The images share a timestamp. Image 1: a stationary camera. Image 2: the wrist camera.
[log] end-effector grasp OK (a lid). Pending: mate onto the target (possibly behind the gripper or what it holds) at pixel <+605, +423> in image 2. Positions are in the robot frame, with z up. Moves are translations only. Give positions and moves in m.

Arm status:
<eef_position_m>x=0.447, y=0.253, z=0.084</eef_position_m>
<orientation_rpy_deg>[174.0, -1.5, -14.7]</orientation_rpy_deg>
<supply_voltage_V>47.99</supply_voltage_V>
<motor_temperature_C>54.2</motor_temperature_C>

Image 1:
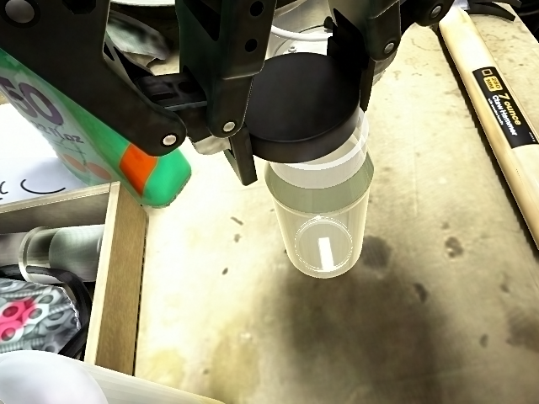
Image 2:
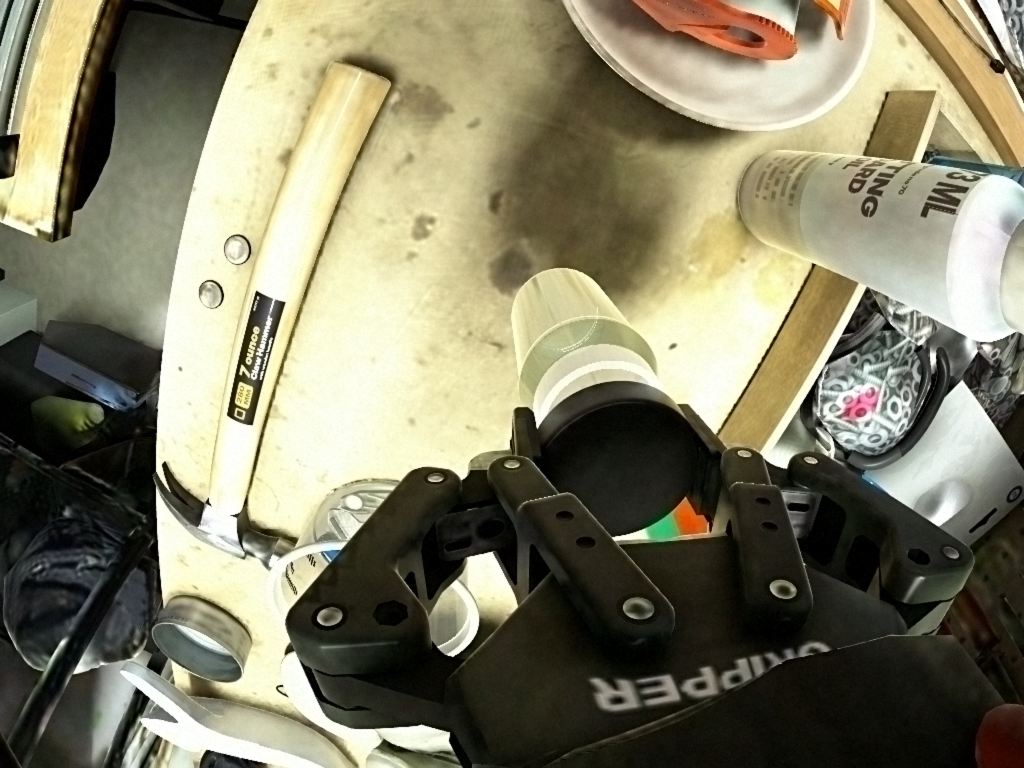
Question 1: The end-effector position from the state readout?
x=0.447, y=0.253, z=0.084

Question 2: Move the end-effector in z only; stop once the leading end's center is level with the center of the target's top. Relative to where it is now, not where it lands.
x=0.000, y=0.000, z=0.000

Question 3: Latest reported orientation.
[174.0, -1.5, -14.7]

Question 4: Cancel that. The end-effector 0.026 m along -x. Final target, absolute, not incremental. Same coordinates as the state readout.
x=0.421, y=0.253, z=0.084
